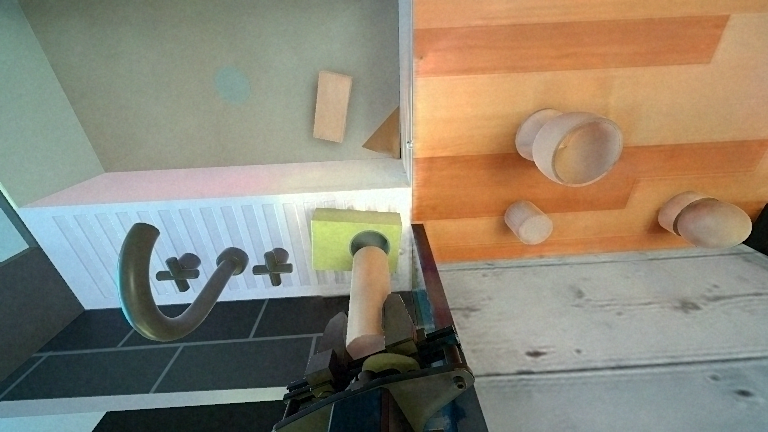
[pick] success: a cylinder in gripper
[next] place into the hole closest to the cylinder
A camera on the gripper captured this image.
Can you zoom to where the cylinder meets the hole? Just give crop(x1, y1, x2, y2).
crop(290, 180, 500, 390)
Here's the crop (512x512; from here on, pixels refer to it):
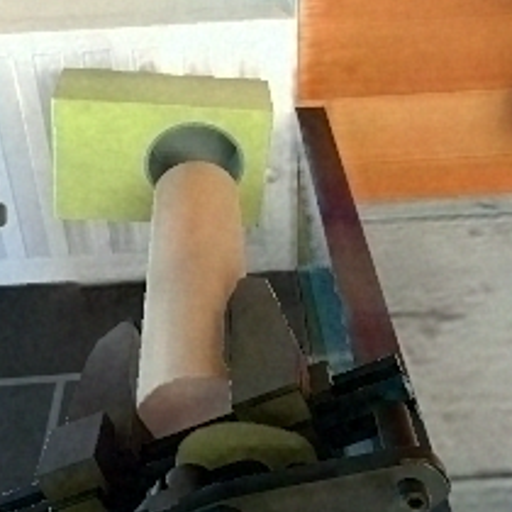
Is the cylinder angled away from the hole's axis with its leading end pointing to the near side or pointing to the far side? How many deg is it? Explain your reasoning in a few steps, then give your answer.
If it were straight, the cylinder would be seen about 36° from end-on
It's seen about 35° from end-on
Its back end leans 36 - 35 = 1° to the near side, so its leading end points to the far side
=> far side, 1°
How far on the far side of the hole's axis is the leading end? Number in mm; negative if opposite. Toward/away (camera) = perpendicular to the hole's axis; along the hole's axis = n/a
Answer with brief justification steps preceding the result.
Leading end at (196, 196), hole at (194, 165)
Gap along the axis ≈ 9.6 mm
Pushed straight in, it lands at (196, 180)
Its miss has a component of 15.3 px to the far side
Scale that way ≈ 2.33 px/mm
Offset = 15.3 / 2.33 = 6.6 mm
=> +6.6
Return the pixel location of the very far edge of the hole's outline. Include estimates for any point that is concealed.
(194, 203)
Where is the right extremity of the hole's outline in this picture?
(240, 165)
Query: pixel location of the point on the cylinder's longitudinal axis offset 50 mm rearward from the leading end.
(197, 300)
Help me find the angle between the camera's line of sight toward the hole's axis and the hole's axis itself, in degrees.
34°
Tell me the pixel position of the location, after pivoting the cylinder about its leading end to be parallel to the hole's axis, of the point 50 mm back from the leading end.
(196, 302)
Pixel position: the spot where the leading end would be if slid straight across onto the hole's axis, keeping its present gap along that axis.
(194, 181)
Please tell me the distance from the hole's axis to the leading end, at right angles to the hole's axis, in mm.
6.6 mm
